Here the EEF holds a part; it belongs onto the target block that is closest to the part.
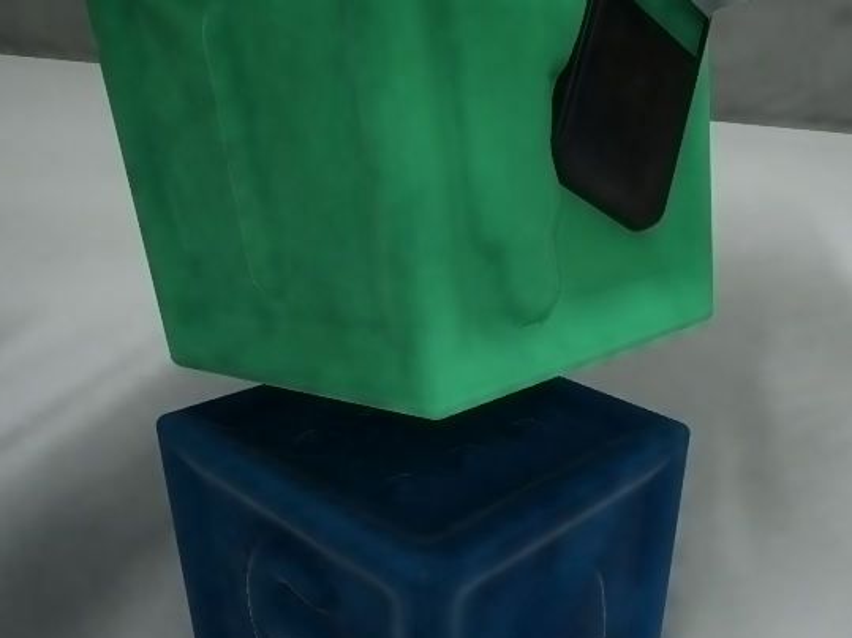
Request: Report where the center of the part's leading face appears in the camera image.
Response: [449, 344]
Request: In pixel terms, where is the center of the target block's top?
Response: [434, 418]
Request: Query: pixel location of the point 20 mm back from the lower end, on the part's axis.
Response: [431, 195]
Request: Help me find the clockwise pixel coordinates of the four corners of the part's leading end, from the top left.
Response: [167, 368], [456, 299], [718, 320], [436, 427]
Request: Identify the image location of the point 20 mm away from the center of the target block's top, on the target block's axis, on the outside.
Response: [433, 283]
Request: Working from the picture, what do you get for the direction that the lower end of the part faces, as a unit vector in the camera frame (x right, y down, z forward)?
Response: [0.07, 0.94, 0.34]
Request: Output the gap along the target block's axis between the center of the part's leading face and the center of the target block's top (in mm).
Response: 11.0
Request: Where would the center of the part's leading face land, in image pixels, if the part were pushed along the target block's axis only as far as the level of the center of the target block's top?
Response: [449, 415]
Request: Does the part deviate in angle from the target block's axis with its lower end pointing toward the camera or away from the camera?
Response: toward
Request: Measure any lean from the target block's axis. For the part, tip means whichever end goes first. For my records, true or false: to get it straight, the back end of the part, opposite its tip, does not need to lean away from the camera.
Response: True
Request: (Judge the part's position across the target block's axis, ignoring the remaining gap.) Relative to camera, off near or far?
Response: Far
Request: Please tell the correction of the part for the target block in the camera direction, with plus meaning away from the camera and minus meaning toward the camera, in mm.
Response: -1.2 mm
